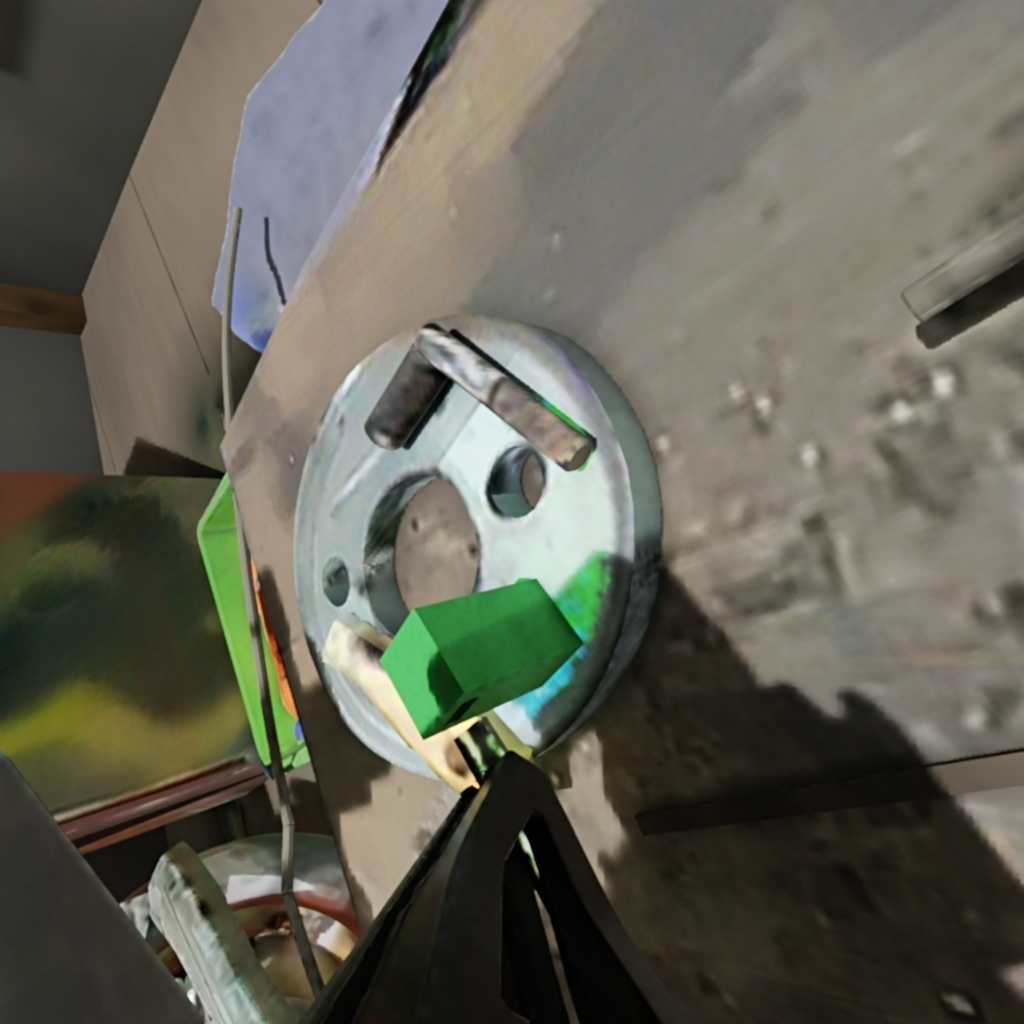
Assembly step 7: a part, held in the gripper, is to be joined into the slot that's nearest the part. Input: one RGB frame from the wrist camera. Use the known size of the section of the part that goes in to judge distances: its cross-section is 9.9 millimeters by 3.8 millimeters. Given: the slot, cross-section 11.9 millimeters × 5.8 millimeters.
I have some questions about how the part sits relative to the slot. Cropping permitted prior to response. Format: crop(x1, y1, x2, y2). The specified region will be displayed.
crop(410, 680, 510, 780)
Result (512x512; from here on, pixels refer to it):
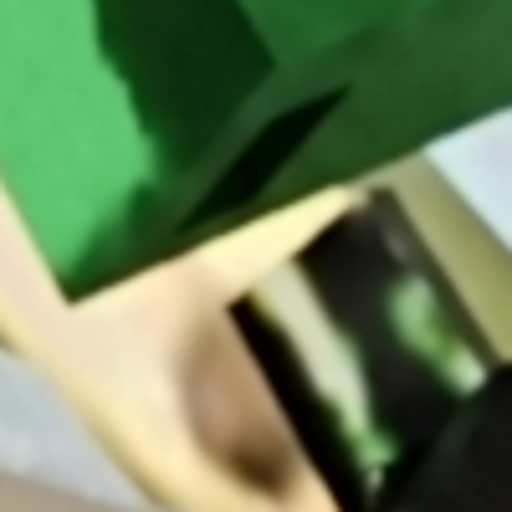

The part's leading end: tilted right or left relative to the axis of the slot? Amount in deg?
Left, 0.3°

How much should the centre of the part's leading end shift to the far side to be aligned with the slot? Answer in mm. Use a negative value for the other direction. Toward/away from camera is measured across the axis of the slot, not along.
-0.6

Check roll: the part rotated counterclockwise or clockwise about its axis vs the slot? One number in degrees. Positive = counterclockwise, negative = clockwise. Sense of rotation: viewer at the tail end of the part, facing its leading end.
-27.7
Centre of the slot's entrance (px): (261, 161)
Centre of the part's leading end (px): (306, 244)
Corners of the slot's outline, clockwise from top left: (270, 117), (358, 80), (252, 202), (165, 241)
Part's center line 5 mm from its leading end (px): (360, 334)
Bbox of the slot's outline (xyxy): [165, 80, 358, 241]
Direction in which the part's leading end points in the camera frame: [-0.55, -0.72, 0.43]
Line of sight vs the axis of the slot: 77.0°
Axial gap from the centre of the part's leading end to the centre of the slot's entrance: 4.5 mm
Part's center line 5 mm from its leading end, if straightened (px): (359, 334)
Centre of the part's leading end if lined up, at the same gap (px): (307, 240)
